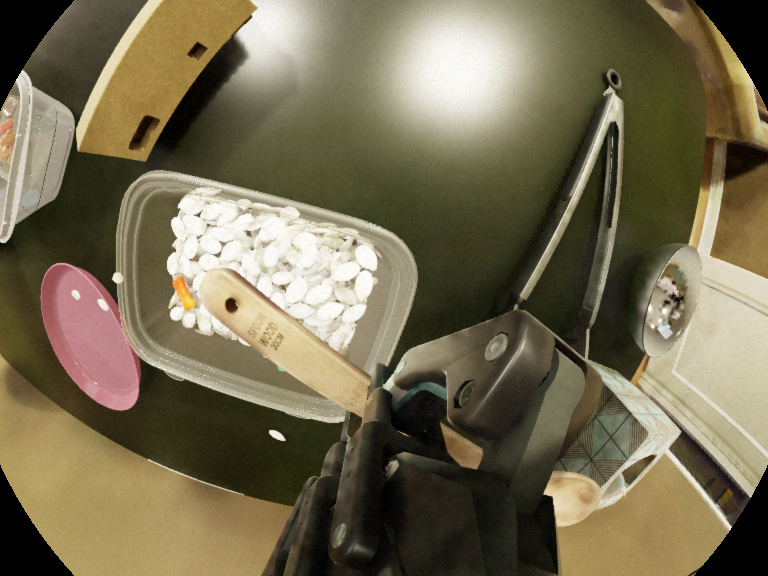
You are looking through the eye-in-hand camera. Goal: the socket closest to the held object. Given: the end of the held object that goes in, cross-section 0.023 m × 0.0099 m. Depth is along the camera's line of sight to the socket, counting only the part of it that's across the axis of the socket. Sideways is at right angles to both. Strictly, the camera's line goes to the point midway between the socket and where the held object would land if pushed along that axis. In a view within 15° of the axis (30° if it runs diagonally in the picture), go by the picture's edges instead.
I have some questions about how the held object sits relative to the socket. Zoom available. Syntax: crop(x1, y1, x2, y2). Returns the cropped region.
crop(0, 70, 440, 510)
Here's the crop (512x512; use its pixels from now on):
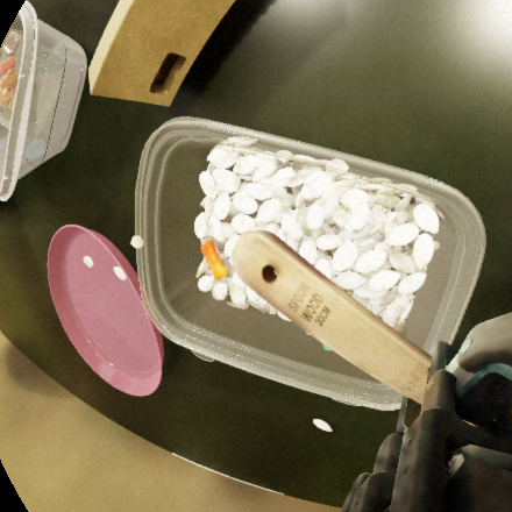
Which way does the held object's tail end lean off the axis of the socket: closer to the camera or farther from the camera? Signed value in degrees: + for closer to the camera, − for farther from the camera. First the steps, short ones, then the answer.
If it were straight, the held object would be seen about 63° from end-on
It's seen about 64° from end-on
Its tail end leans 64 - 63 = 1° farther from the camera, so its leading end points closer to the camera
Answer: -1
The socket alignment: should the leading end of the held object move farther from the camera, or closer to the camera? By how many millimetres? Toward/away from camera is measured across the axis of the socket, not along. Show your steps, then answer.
Leading end at (240, 242), socket at (167, 74)
Gap along the axis ≈ 125.3 mm
Pushed straight in, it lands at (160, 83)
Its miss has a component of 4.0 px farther from the camera
Scale that way ≈ 1.27 px/mm
Offset = 4.0 / 1.27 = 3.1 mm
Answer: 3.1 mm closer
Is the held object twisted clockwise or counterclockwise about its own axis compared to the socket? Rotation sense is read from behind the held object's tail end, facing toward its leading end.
Clockwise
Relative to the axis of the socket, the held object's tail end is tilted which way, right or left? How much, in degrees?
15° right
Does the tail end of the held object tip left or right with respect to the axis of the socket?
Right
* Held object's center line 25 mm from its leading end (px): (283, 279)
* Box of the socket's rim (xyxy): [147, 51, 187, 95]
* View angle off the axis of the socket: 34°
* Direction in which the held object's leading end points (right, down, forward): [-0.81, -0.58, -0.06]
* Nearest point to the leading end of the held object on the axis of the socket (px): (249, 231)
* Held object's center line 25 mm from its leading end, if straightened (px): (271, 290)
